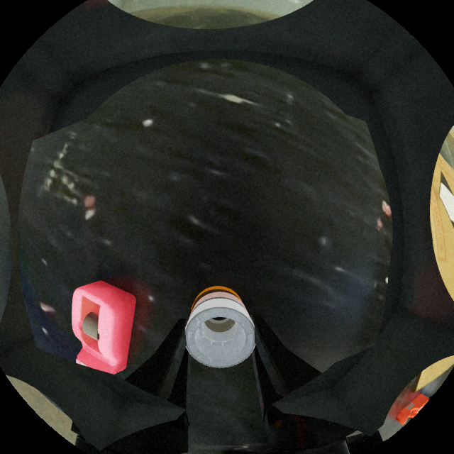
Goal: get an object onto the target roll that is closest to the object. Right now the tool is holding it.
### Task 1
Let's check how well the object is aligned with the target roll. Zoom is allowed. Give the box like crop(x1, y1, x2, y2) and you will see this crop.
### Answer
crop(170, 260, 300, 390)
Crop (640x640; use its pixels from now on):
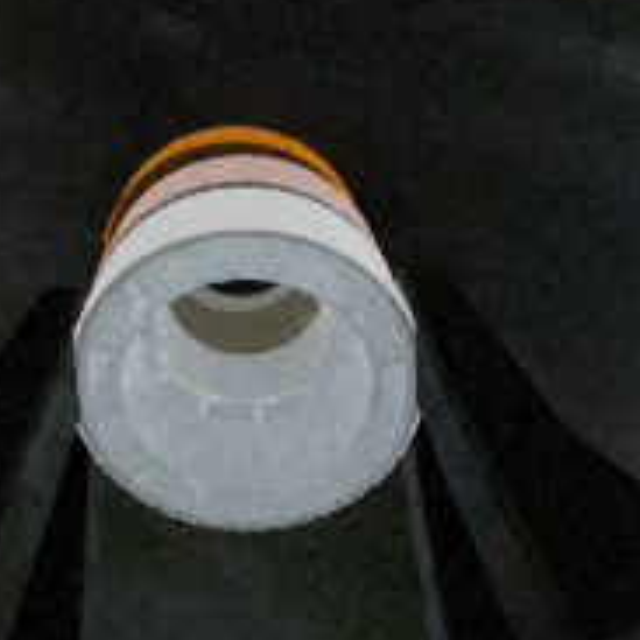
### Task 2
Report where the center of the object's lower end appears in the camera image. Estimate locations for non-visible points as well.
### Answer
[245, 331]
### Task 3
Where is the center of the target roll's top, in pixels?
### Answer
[244, 323]
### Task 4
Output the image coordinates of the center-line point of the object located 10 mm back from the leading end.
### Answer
[246, 364]
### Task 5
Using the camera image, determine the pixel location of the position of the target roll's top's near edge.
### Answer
[244, 177]
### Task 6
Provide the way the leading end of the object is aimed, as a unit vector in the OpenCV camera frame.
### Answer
[-0.04, 0.16, 0.99]
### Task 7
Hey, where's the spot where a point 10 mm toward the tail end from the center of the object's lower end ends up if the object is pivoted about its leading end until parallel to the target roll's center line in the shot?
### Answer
[246, 364]
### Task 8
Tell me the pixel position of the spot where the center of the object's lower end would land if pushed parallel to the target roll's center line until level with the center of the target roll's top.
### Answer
[245, 277]
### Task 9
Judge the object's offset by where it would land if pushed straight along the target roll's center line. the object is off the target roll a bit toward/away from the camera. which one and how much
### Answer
toward, 7.2 mm
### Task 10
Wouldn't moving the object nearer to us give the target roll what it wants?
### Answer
No
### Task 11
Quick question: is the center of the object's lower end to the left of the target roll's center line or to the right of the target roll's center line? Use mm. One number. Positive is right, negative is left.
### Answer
0.2
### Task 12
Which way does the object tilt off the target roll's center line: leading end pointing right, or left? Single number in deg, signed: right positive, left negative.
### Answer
-0.3
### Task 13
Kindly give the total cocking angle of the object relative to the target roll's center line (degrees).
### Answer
0.3
